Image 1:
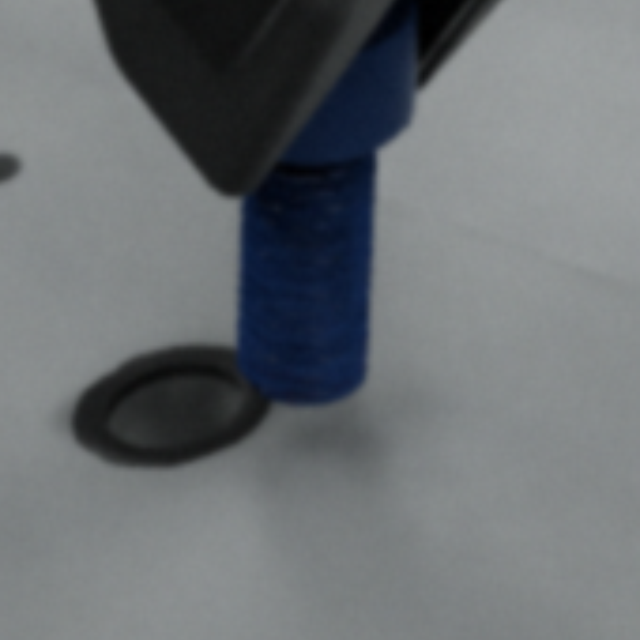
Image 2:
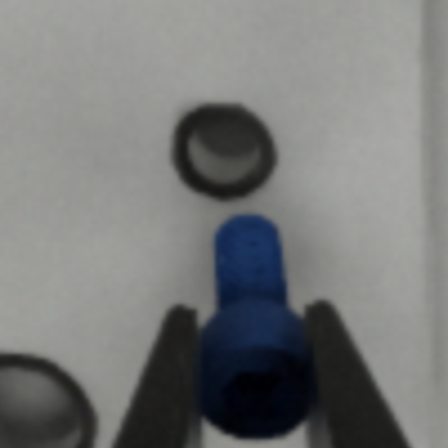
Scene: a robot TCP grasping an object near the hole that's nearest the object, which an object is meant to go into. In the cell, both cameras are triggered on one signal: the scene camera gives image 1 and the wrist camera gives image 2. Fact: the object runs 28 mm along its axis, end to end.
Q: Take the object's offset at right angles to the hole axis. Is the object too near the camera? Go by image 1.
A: Yes
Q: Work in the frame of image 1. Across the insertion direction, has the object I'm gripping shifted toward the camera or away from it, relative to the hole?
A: It has shifted toward the camera.
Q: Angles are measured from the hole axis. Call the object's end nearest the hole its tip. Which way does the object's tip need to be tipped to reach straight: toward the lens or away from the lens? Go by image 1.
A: Toward the lens, by 4.4°.
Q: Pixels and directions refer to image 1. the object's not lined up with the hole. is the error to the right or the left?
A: to the right
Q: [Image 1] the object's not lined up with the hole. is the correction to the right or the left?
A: to the left
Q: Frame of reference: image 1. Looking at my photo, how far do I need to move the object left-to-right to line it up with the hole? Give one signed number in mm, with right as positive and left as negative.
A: -8.3 mm
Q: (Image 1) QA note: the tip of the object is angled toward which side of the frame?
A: Left
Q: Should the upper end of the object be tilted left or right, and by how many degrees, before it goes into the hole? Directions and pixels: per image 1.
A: Left, 9.2 degrees
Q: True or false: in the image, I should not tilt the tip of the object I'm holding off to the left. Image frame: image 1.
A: True
